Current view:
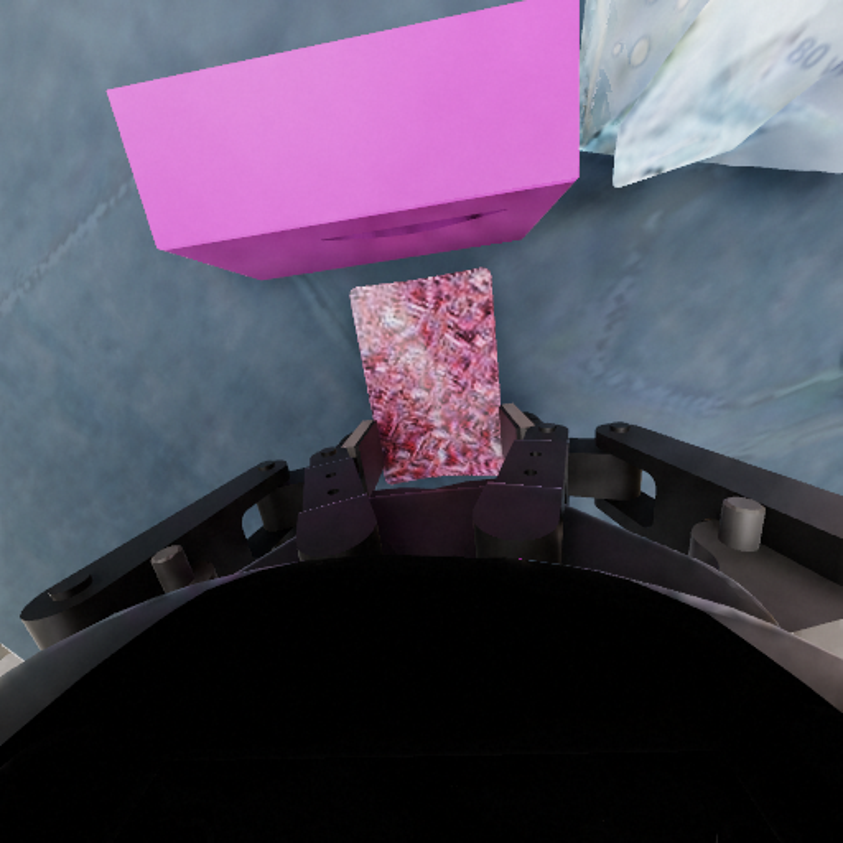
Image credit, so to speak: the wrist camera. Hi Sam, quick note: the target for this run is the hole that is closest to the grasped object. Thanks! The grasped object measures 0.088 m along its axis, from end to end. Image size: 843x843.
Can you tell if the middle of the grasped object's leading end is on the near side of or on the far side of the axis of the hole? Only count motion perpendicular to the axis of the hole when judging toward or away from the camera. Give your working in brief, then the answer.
Leading end at (418, 278), hole at (413, 229)
Gap along the axis ≈ 10.9 mm
Pushed straight in, it lands at (414, 247)
Its miss has a component of 18.3 px to the far side
Scale that way ≈ 0.84 px/mm
Offset = 18.3 / 0.84 = 21.8 mm
Answer: Far side
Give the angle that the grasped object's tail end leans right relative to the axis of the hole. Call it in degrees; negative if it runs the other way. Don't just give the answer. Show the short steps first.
Leading end at (418, 278)
50 mm back along its center line: (434, 400)
If it were straight, that would be at (433, 401)
The difference has a component of 1.1 px right
At about 2.28 px/mm, that's 1.1 / 2.28 = 0.5 mm
Its tail end leans asin(0.5 / 50) = 1° that way, so its leading end points left
Answer: 1
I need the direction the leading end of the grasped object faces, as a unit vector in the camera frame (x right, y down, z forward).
[-0.14, -0.95, -0.28]
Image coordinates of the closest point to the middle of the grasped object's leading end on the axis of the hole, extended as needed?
(417, 266)
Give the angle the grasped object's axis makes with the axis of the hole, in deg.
1°
